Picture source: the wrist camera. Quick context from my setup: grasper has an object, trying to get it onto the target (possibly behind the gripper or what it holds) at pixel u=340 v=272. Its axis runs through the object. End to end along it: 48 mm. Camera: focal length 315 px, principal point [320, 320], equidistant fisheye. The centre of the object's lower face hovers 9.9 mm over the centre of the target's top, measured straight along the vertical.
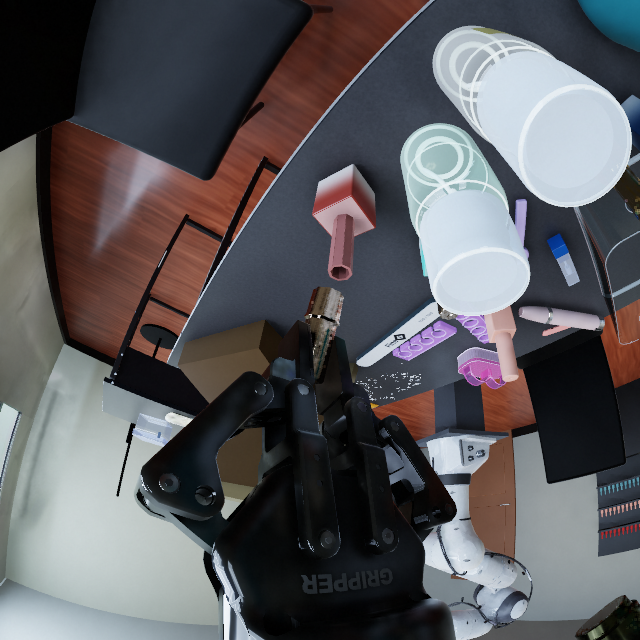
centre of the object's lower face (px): [328, 293]
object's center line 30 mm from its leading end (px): [315, 346]
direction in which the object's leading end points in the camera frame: [0.23, -0.92, 0.31]
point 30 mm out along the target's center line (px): [335, 319]
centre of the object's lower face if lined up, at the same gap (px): [338, 286]
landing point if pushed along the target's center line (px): [330, 279]
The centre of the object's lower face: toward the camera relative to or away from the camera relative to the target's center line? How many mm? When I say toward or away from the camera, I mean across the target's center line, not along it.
away, 6.7 mm
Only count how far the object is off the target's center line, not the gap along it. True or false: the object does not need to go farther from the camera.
True
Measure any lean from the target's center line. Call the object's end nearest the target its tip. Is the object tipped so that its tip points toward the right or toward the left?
Its tip points toward the right.
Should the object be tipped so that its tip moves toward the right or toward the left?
Its tip should move toward the left.
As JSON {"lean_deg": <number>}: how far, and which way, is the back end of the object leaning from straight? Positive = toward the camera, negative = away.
{"lean_deg": -14}
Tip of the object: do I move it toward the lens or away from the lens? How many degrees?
Away from the lens, 14°
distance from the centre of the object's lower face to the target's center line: 8.4 mm
